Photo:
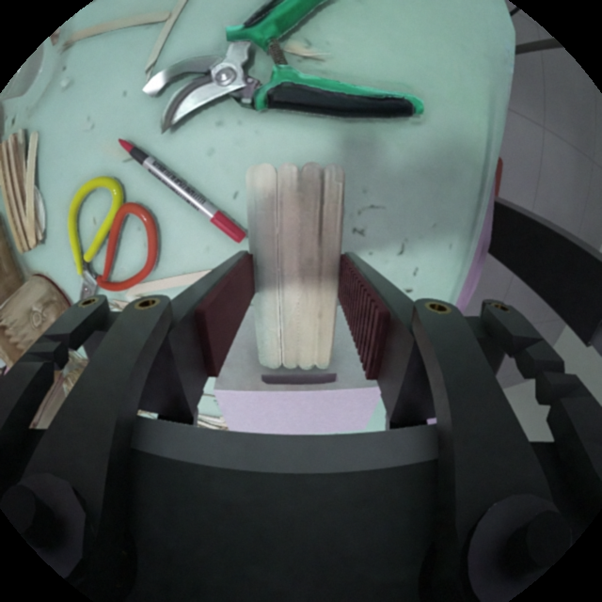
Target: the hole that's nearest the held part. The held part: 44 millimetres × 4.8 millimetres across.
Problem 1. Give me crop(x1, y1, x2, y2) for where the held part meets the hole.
crop(110, 120, 460, 470)
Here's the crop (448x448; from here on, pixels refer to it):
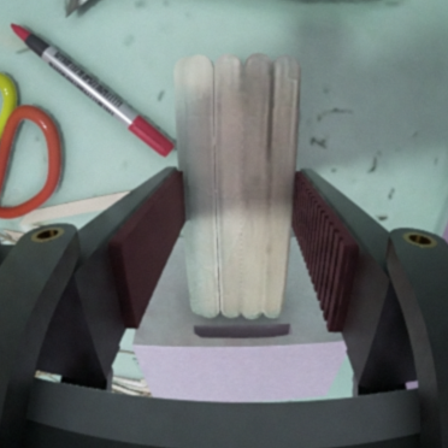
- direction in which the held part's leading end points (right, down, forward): [-0.01, 0.89, 0.46]
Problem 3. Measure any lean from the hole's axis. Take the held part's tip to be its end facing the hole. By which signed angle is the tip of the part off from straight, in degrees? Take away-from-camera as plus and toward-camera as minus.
-7.0°
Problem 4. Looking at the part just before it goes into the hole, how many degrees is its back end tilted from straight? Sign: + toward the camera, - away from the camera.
-7.0°
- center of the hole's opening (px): (242, 331)
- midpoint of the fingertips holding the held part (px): (238, 196)
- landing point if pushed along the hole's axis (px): (237, 320)
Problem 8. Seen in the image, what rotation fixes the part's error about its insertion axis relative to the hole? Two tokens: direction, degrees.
anticlockwise 3.3
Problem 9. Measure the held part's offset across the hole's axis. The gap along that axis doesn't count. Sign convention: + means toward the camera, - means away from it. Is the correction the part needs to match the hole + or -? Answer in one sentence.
The correction is +.
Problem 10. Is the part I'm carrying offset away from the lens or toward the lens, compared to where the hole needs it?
It's offset away from the lens.
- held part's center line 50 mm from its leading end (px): (237, 222)
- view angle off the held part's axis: 47.5°
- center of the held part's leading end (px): (237, 315)
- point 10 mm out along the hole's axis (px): (243, 318)
